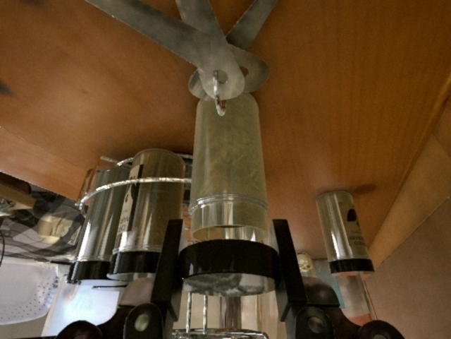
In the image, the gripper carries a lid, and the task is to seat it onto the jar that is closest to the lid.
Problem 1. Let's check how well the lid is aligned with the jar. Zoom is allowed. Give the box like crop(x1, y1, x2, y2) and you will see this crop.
crop(150, 170, 310, 330)
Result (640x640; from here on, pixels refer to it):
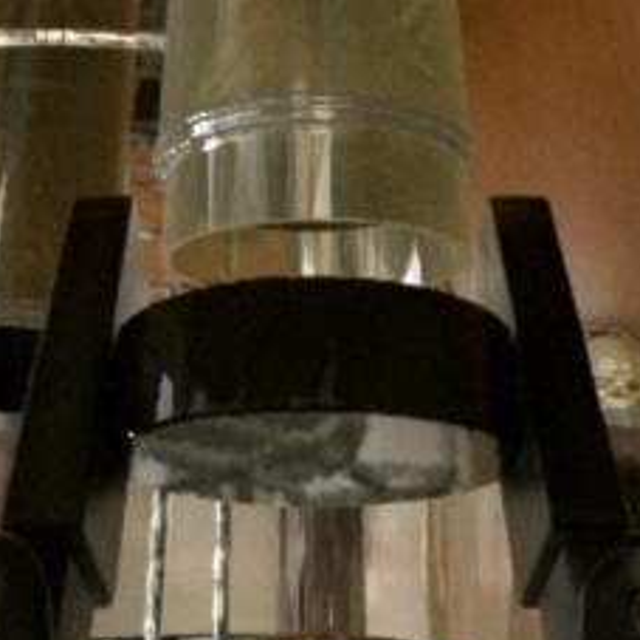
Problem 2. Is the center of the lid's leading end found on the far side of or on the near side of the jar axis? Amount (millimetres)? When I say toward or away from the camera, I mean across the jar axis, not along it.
Near side, 9.7 mm
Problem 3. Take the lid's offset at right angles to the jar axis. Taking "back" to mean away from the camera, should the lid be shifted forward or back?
back
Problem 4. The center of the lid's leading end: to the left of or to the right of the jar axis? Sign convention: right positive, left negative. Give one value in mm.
-0.3
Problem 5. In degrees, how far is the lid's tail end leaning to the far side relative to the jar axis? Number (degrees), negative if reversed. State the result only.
-8
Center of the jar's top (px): (315, 264)
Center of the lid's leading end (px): (314, 349)
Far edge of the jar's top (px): (315, 299)
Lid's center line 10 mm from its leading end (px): (314, 444)
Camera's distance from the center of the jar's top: 12.7 cm
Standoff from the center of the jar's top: 12.2 mm
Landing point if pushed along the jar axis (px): (312, 243)
